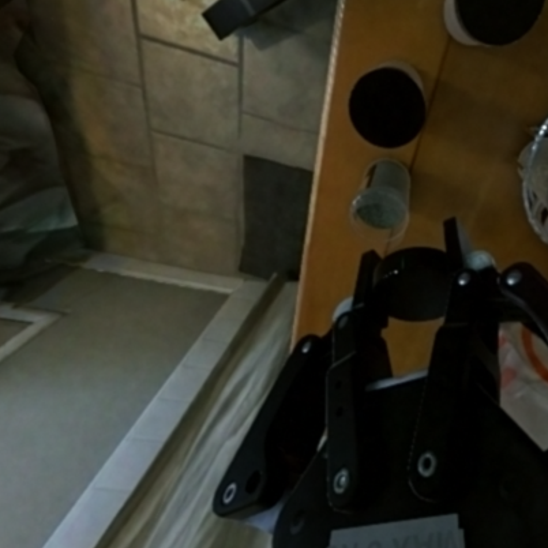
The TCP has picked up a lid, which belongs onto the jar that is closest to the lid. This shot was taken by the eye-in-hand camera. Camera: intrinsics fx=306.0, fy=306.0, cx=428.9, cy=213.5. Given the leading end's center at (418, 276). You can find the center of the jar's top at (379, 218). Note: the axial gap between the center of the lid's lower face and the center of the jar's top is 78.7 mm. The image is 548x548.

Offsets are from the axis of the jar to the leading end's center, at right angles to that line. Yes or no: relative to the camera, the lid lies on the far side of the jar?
No
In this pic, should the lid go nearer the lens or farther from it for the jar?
Farther
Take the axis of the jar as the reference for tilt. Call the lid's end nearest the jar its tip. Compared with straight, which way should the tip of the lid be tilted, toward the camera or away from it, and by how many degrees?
Away from the camera, 11°
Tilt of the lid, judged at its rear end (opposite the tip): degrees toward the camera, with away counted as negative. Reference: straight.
-11°
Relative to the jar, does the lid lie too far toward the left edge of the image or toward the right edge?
It lies too far toward the right edge.
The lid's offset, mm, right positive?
27.2 mm
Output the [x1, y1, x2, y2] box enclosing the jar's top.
[349, 191, 408, 242]
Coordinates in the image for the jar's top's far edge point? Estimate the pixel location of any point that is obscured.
(377, 242)
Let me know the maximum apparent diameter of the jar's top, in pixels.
59 px
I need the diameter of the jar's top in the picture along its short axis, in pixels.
50 px
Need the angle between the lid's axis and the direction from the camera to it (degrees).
52 deg
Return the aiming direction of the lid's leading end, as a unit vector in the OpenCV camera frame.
[-0.05, -0.65, 0.76]
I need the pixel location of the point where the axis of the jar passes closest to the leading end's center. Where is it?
(363, 294)
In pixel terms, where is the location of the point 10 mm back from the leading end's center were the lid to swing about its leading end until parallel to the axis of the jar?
(418, 290)
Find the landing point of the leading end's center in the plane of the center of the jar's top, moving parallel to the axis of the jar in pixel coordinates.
(417, 204)
